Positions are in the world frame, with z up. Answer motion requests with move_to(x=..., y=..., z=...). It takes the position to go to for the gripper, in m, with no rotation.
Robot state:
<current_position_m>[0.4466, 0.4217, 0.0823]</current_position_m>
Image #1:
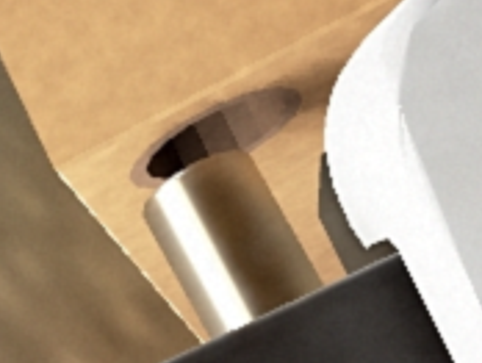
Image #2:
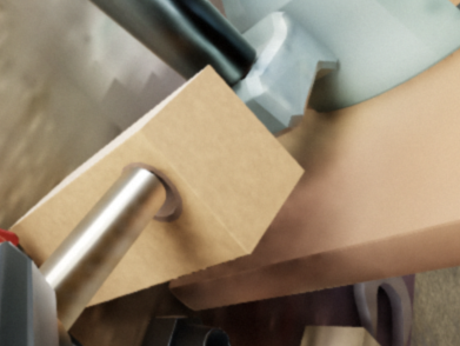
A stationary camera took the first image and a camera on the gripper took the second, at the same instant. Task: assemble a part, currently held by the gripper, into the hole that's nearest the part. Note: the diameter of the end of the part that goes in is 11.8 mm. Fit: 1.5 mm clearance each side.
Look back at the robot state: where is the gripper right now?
[0.4466, 0.4217, 0.0823]
